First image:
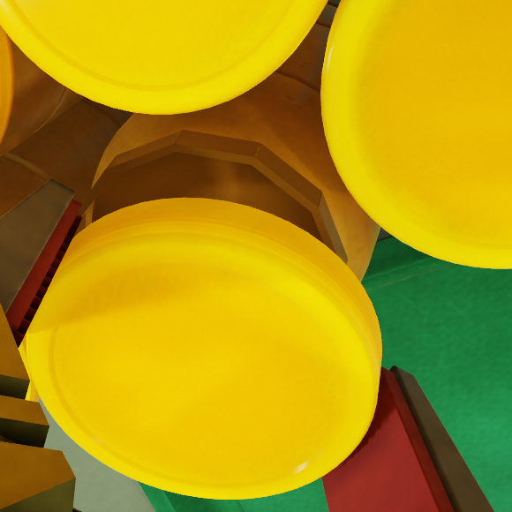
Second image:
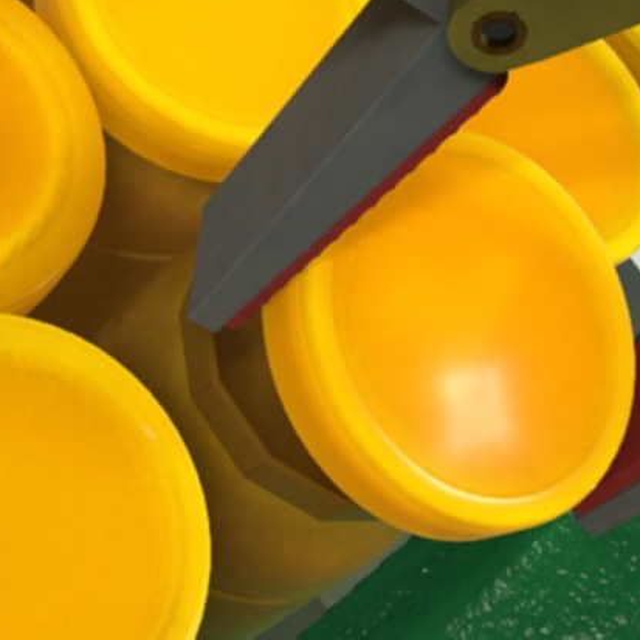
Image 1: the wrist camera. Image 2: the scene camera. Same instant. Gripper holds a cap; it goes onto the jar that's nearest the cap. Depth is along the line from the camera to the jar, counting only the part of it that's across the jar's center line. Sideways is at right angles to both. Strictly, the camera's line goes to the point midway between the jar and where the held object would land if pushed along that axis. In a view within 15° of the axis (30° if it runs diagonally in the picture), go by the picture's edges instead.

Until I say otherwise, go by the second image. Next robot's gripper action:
Tilt the cap's back end 8 degrees toward the top of the picture, pivoting on its leading end. Move the cap 5.7 mm toward the top of the picture and 2.3 mm toward the viewer. Then slide it straight on.
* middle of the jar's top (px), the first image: [199, 283]
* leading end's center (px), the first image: [207, 346]
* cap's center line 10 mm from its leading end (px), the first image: [196, 386]
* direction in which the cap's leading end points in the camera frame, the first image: [0.17, -0.67, 0.73]
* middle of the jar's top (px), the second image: [353, 343]
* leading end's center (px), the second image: [435, 335]
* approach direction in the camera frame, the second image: [-0.41, 0.43, 0.80]
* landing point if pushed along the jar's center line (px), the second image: [385, 368]
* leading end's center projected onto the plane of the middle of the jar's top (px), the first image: [222, 306]

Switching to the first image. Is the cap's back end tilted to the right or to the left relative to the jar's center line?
right
